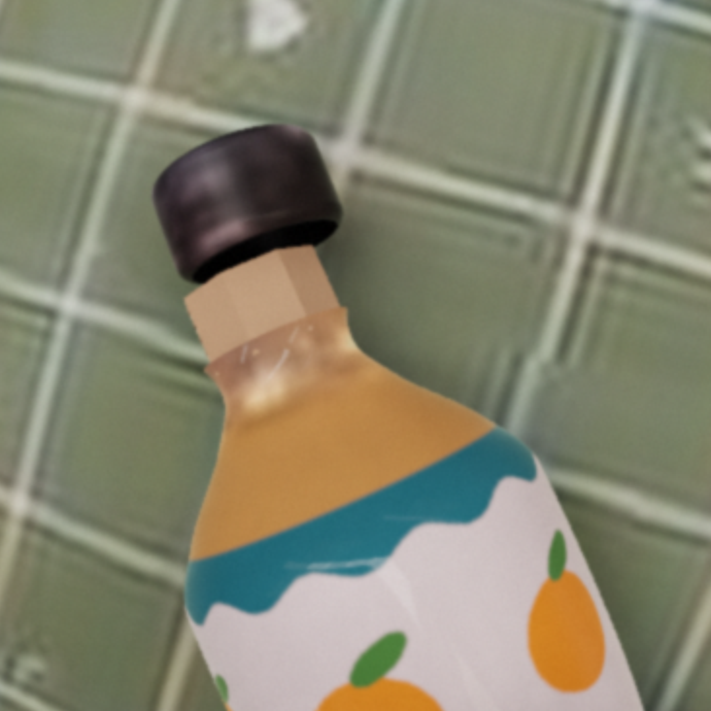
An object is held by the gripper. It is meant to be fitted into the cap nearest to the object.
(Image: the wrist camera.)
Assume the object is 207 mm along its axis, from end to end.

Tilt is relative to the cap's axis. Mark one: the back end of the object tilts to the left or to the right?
right
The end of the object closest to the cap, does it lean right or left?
It leans left.
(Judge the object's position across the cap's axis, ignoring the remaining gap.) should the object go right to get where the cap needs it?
yes
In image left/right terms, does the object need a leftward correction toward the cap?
No
